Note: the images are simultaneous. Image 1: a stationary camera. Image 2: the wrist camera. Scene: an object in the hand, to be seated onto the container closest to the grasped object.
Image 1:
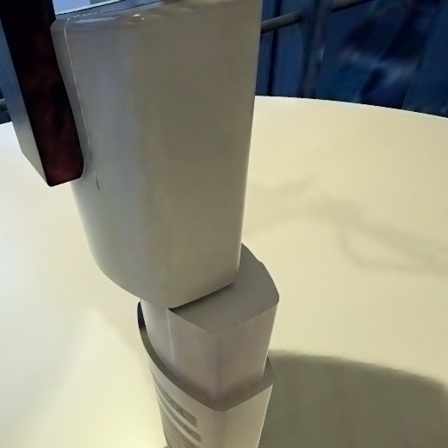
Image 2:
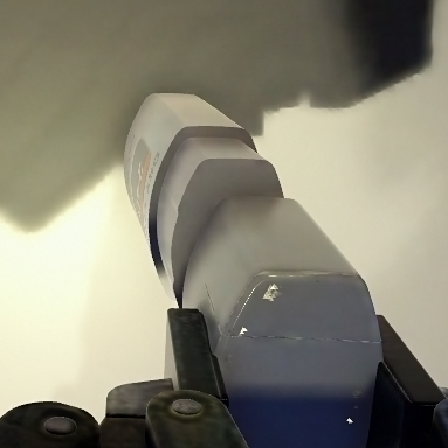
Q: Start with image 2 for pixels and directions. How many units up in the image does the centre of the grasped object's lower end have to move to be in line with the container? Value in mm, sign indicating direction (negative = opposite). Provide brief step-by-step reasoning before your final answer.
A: Leading end at [250, 295], container at [229, 248]
Gap along the axis ≈ 1.9 mm
Pushed straight on, it lands at [248, 292]
Its miss has a component of 44.0 px down in the image
Scale that way ≈ 4.32 px/mm
Offset = 44.0 / 4.32 = 10.2 mm
Final answer: +10.2
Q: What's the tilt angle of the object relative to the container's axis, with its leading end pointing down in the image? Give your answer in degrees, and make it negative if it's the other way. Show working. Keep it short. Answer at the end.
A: Leading end at [250, 295]
30 mm back along its center line: [277, 359]
If it were straight, that would be at [286, 351]
The difference has a component of 7.8 px down in the image
At about 4.97 px/mm, that's 7.8 / 4.97 = 1.6 mm
Its back end leans asin(1.6 / 30) = 3° that way, so its leading end points up in the image
Final answer: -3
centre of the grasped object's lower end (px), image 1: [153, 243]
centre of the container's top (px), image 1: [194, 263]
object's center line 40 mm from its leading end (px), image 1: [127, 37]
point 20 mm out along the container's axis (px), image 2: [249, 278]
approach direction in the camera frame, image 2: [-0.04, -0.26, 0.97]
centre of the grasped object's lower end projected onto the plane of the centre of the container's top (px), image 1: [154, 249]
